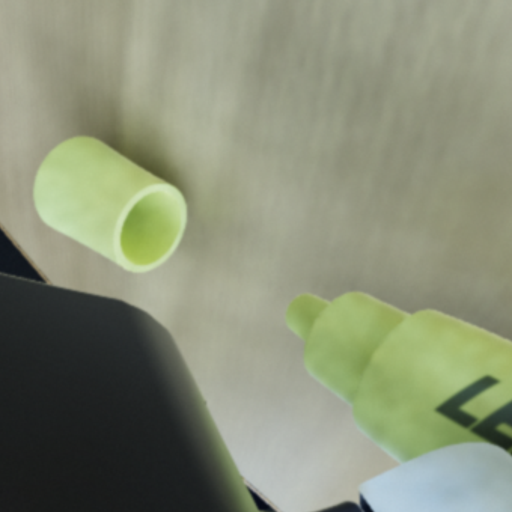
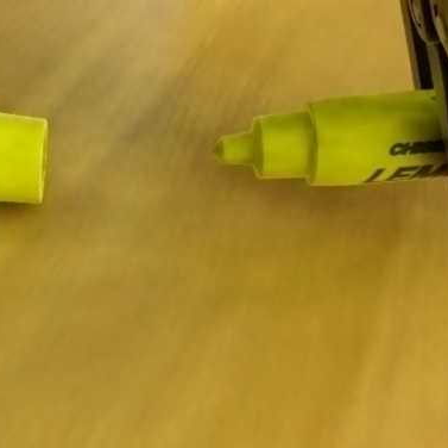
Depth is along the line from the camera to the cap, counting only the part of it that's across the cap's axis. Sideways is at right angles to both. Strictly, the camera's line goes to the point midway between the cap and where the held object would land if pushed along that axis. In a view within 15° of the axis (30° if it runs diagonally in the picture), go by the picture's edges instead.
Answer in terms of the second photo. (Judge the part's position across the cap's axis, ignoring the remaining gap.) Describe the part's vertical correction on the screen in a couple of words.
Move it down

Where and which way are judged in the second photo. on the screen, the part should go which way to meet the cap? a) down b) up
a

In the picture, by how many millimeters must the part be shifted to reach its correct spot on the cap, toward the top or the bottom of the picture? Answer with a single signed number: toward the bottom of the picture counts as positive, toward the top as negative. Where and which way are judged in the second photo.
+5.1 mm

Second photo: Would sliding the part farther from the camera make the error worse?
Yes

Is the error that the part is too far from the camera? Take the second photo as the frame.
Yes

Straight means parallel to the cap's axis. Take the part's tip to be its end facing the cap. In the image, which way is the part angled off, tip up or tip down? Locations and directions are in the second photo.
Tip down

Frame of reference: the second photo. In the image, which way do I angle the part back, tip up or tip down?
Tip up
